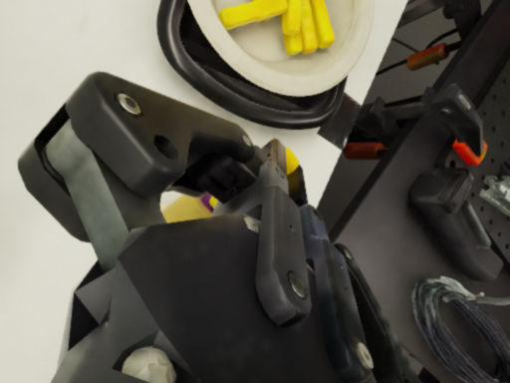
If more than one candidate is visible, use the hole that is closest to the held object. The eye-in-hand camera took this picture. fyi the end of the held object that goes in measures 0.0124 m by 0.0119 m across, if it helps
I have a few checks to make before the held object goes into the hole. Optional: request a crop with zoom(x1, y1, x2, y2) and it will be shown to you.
zoom(170, 170, 270, 270)
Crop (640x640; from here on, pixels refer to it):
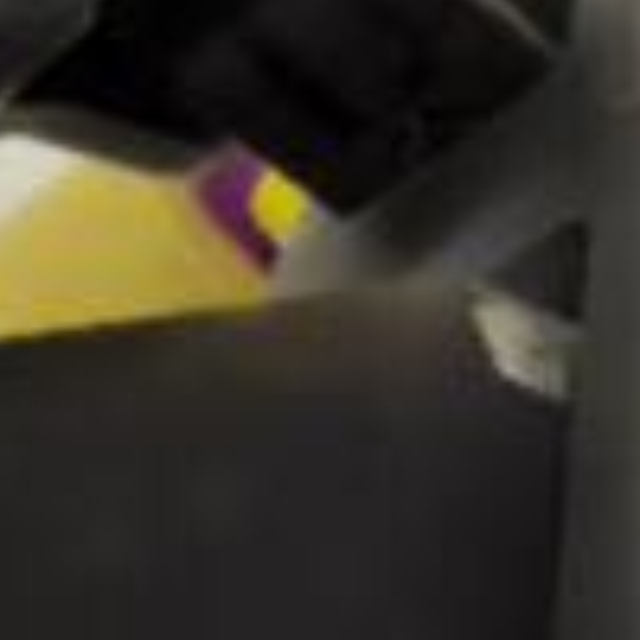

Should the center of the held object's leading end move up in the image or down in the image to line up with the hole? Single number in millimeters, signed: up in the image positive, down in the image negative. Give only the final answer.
2.4

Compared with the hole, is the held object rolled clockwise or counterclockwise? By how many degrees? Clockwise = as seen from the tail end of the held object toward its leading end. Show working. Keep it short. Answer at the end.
Across its leading end, its midline runs from (257, 178) to (337, 268)
Matched to the hole, that would run from (254, 183) to (339, 263)
So it's rolled about 8° clockwise
So: 8° clockwise

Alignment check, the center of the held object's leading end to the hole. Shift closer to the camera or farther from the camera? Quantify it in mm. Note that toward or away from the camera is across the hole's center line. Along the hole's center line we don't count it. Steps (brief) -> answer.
Leading end at (297, 223), hole at (263, 216)
Gap along the axis ≈ 4.9 mm
Pushed straight in, it lands at (257, 253)
Its miss has a component of 27.5 px closer to the camera
Scale that way ≈ 4.93 px/mm
Offset = 27.5 / 4.93 = 5.6 mm
So: 5.6 mm farther

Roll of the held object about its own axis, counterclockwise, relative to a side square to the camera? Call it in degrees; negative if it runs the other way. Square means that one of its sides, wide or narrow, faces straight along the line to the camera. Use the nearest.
16

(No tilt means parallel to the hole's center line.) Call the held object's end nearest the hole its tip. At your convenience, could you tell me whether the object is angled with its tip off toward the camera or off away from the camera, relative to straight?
Away

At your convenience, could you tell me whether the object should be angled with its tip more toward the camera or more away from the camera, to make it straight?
Toward

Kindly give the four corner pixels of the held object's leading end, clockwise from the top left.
(279, 146), (357, 234), (315, 303), (233, 211)
